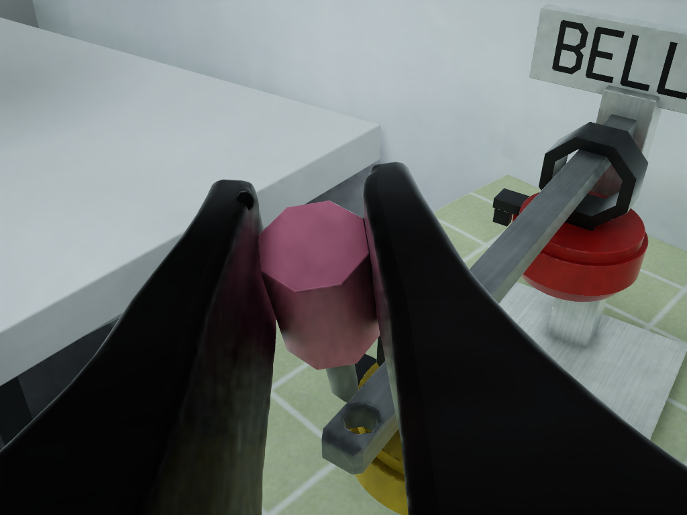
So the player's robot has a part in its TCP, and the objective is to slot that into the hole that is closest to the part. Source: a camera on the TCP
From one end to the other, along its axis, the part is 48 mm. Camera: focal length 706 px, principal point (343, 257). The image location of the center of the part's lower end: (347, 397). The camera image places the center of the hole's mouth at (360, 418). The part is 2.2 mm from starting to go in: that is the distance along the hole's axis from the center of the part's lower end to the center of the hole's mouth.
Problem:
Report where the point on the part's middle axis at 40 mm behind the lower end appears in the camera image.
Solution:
(320, 276)
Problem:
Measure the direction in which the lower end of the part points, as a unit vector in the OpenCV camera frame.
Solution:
[0.10, 0.60, 0.80]
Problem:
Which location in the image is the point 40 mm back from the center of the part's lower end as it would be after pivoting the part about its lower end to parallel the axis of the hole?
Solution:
(351, 219)
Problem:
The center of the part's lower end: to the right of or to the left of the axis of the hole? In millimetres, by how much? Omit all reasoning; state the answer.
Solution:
Left, 2.7 mm
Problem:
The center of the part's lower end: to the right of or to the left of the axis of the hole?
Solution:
Left
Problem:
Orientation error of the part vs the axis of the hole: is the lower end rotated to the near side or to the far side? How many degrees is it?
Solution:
Far side, 18 deg
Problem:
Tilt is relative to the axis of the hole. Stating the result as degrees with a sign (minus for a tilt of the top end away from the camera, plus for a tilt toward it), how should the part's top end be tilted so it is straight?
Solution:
-18°
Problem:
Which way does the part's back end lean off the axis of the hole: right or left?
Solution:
Left
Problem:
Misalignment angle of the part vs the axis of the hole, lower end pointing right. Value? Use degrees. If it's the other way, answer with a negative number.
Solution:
6
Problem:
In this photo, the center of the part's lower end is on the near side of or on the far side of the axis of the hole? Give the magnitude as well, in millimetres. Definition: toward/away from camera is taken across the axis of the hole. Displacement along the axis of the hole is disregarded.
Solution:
Far side, 3.1 mm
